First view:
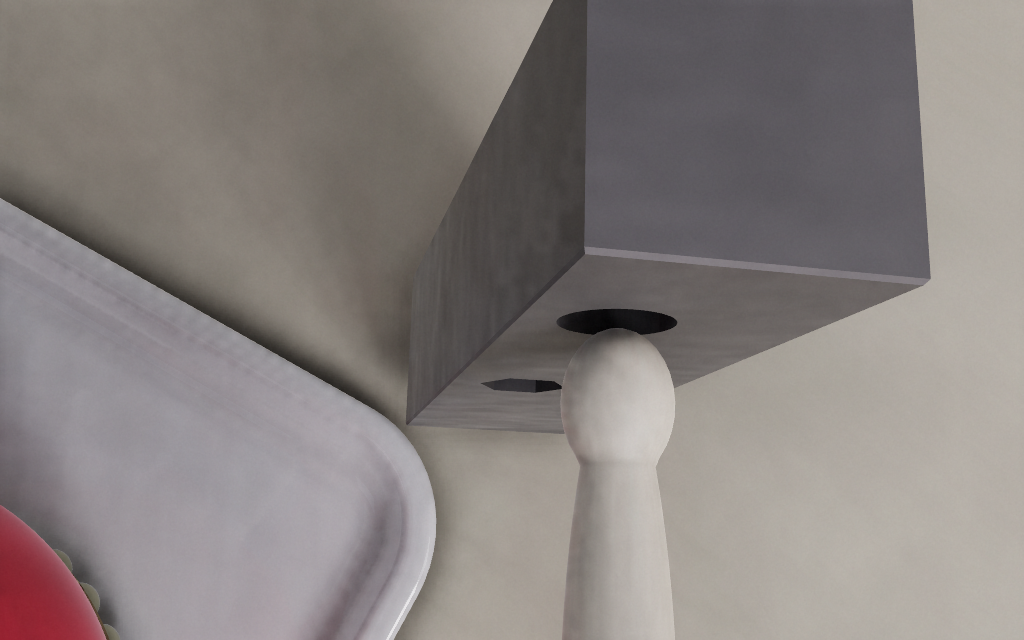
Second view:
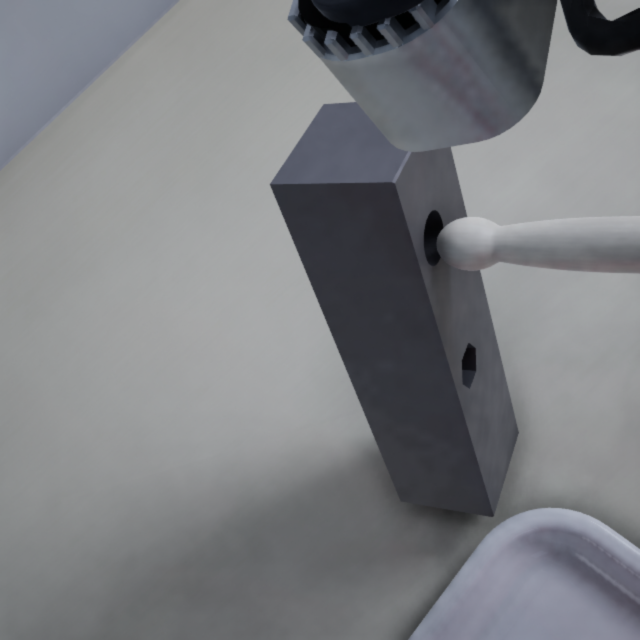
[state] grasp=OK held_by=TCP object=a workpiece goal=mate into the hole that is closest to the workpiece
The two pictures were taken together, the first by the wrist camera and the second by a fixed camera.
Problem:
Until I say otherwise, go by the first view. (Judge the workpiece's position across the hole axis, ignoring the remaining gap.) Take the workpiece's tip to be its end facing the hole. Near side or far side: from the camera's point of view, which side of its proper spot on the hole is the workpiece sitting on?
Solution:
Far side

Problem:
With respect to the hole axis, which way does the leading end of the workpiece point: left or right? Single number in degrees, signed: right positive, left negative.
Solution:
0
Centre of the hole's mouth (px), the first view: [616, 323]
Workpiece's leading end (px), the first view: [617, 329]
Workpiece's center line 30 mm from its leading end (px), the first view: [617, 565]
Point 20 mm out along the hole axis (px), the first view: [615, 481]
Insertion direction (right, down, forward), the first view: [0.03, -0.97, 0.23]
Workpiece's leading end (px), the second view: [437, 243]
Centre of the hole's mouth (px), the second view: [434, 238]
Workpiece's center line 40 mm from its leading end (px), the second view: [584, 244]
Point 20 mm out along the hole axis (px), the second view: [505, 239]
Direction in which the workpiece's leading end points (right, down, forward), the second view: [-0.88, -0.05, 0.48]
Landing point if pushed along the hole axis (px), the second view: [437, 243]
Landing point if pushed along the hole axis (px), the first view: [617, 328]
